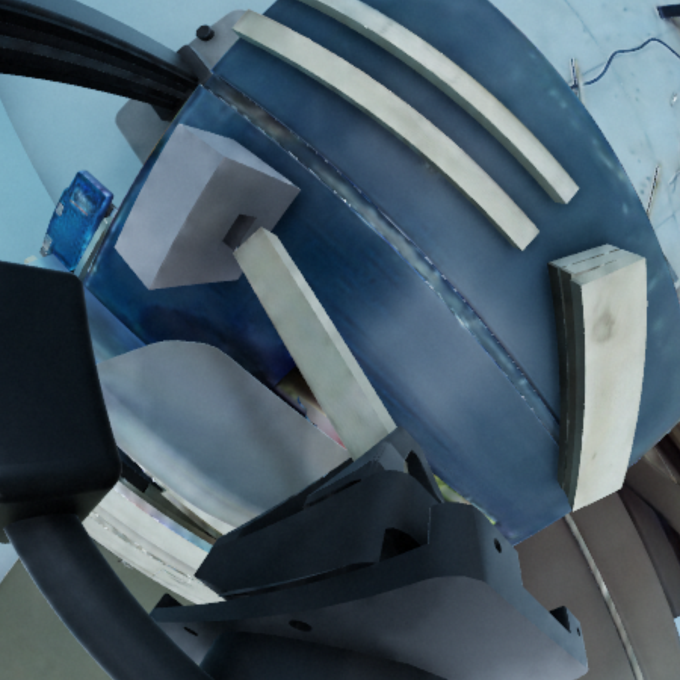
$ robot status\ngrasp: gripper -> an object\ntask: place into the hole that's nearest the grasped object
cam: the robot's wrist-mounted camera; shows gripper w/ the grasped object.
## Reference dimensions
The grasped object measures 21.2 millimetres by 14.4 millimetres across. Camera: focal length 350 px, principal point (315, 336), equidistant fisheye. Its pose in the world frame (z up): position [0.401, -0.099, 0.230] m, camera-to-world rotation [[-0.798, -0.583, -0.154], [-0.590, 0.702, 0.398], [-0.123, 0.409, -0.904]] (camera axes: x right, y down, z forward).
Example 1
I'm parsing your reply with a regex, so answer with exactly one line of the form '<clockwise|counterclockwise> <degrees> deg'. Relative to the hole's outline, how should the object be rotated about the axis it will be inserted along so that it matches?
counterclockwise 7 deg

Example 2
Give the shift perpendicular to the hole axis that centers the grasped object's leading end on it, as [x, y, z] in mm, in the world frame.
[-1.1, 4.0, -3.3]

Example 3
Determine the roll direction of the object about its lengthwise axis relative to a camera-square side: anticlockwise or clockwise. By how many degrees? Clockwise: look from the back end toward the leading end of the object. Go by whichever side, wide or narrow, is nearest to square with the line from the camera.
21° anticlockwise

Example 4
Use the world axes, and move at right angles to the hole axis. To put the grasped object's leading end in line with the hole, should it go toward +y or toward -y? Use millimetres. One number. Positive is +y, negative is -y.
4.0

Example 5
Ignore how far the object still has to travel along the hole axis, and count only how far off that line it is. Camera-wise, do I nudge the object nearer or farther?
farther

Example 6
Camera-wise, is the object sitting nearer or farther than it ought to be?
nearer

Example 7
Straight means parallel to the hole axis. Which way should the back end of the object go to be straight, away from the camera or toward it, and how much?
Away from the camera, 14 degrees.

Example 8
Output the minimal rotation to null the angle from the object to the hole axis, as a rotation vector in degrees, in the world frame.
[2, -18, 7]

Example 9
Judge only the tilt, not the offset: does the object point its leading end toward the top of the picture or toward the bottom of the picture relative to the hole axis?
Up

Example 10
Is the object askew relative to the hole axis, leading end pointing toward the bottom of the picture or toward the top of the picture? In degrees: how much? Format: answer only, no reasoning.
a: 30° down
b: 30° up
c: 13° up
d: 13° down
c

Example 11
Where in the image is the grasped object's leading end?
(254, 243)

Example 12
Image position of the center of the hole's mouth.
(236, 233)

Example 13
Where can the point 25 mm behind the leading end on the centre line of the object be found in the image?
(274, 277)

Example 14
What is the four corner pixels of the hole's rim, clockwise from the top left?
(239, 213), (256, 217), (234, 251), (215, 251)

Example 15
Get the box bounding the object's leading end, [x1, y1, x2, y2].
[232, 225, 276, 260]

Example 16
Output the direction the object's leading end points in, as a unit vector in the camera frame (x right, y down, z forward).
[-0.49, -0.80, 0.35]

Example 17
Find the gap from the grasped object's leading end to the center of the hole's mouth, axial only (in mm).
15.2

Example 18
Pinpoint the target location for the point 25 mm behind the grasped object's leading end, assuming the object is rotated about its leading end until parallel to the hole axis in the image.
(286, 273)

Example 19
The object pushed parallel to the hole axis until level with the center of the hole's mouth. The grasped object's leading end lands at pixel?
(236, 227)
